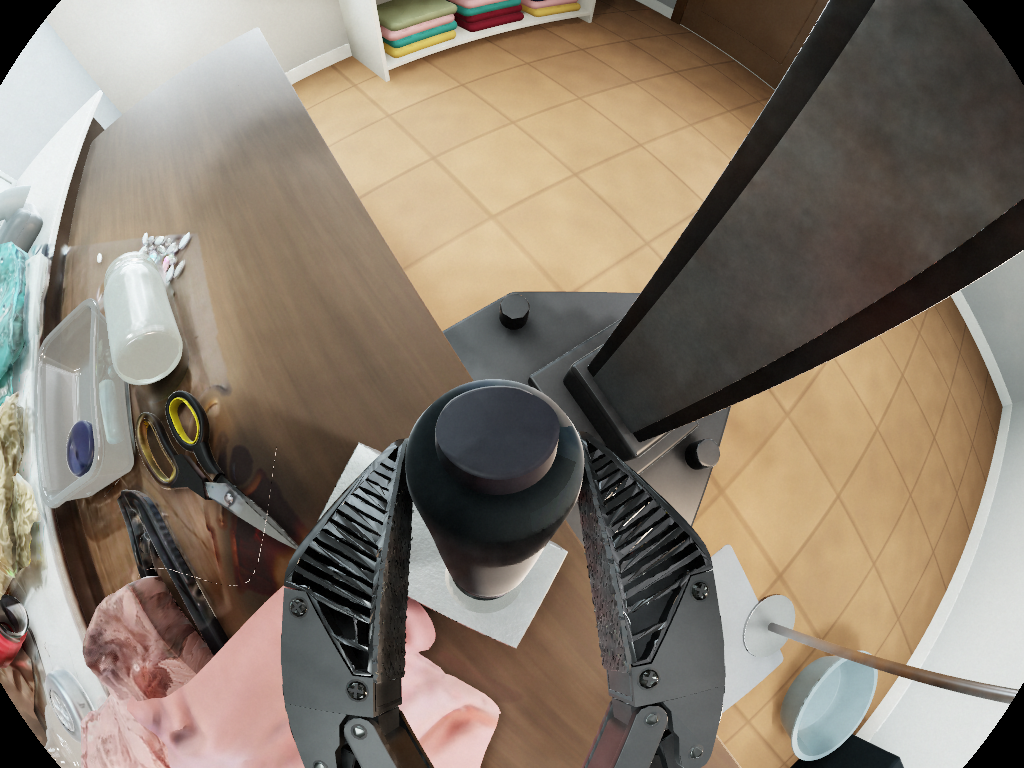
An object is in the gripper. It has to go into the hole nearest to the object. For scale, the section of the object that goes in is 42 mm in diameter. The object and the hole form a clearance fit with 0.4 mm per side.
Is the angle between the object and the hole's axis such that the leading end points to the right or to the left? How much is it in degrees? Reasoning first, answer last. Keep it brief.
Leading end at (487, 564)
50 mm back along its center line: (489, 535)
If it were straight, that would be at (486, 584)
The difference has a component of 2.9 px to the right
At about 2.47 px/mm, that's 2.9 / 2.47 = 1.2 mm
Its rear end leans asin(1.2 / 50) = 1° that way, so its leading end points to the left
Answer: 1° left
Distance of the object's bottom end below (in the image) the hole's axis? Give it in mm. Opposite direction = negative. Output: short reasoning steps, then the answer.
Leading end at (487, 564), hole at (484, 577)
Gap along the axis ≈ 10.1 mm
Pushed straight in, it lands at (487, 561)
Its miss has a component of 15.5 px toward the top of the picture
Scale that way ≈ 1.74 px/mm
Offset = 15.5 / 1.74 = 8.9 mm
Answer: -8.9
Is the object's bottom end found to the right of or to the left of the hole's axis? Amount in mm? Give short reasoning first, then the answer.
Leading end at (487, 564), hole at (484, 577)
Gap along the axis ≈ 10.1 mm
Pushed straight in, it lands at (487, 561)
Its miss has a component of 3.6 px to the right
Scale that way ≈ 1.84 px/mm
Offset = 3.6 / 1.84 = 2.0 mm
Answer: 2.0 mm right
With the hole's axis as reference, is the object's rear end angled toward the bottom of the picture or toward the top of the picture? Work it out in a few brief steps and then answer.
Leading end at (487, 564)
50 mm back along its center line: (489, 535)
If it were straight, that would be at (486, 584)
The difference has a component of 47.8 px toward the top of the picture
At about 2.36 px/mm, that's 47.8 / 2.36 = 20.3 mm
Its rear end leans asin(20.3 / 50) = 24° that way, so its leading end points toward the bottom of the picture
Answer: Up
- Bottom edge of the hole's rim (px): (484, 613)
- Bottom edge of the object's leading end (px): (487, 598)
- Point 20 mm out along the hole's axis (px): (483, 584)
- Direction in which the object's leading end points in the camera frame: [-0.07, 0.64, 0.77]
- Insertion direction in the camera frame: [-0.05, 0.27, 0.96]
